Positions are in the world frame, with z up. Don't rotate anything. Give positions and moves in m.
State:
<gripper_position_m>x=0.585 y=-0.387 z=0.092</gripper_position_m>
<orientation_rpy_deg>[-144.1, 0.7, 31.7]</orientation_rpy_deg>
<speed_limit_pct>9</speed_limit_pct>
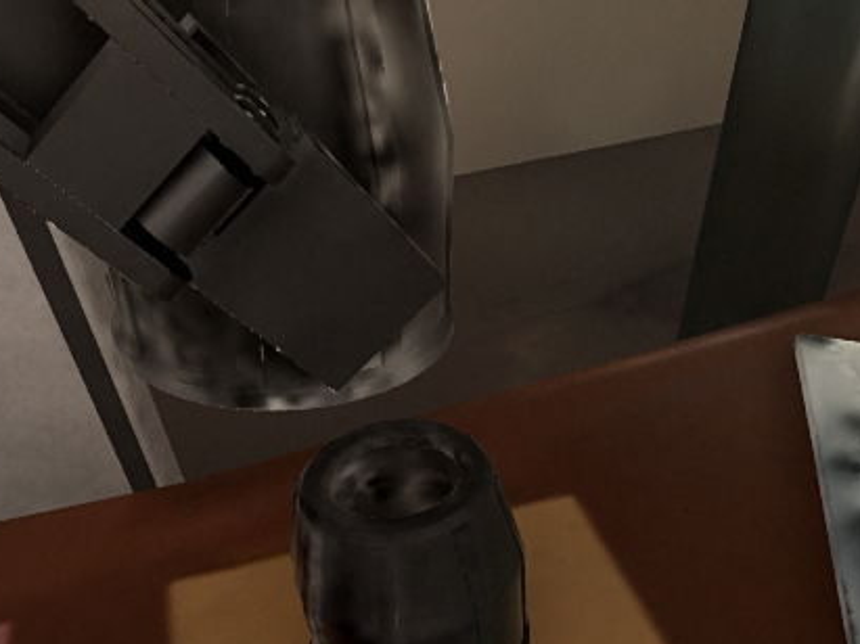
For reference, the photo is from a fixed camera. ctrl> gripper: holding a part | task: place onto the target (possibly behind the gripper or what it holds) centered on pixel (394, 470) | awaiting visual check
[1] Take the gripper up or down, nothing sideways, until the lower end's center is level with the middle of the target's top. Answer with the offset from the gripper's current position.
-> x=0.000 y=0.000 z=-0.033
